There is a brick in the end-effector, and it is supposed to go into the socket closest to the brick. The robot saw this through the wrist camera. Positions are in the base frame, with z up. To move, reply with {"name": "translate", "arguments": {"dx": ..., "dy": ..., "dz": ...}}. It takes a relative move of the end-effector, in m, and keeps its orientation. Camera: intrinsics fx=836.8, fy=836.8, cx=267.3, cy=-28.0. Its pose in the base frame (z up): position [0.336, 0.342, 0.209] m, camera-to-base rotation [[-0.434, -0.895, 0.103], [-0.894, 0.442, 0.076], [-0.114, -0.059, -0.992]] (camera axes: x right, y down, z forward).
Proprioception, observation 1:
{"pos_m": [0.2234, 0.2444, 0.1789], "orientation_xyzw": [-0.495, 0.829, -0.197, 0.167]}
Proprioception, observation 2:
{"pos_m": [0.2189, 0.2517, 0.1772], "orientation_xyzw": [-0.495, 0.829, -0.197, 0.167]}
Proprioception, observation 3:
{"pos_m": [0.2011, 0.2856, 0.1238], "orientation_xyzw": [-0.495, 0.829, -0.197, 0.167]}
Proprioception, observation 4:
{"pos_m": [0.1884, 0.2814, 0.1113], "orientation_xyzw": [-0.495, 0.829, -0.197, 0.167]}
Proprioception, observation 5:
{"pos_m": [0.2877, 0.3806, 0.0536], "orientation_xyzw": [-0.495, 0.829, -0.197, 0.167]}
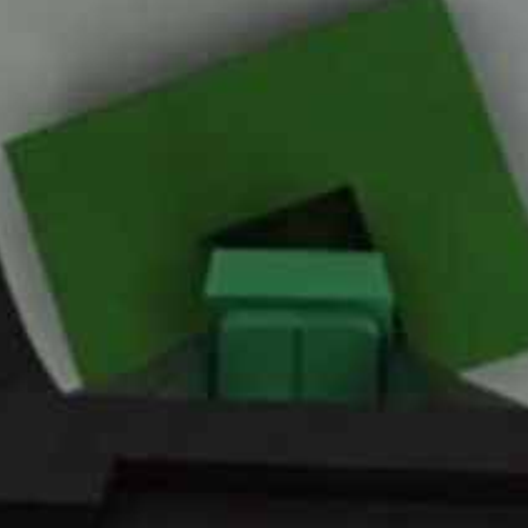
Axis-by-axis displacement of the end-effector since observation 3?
[0.0866, 0.0950, -0.0702]
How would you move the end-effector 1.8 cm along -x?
{"name": "translate", "arguments": {"dx": -0.0180, "dy": 0.0000, "dz": 0.0000}}
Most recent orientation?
[-0.495, 0.829, -0.197, 0.167]
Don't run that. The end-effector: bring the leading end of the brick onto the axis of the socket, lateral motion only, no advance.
{"name": "translate", "arguments": {"dx": 0.0032, "dy": -0.0015, "dz": 0.0000}}
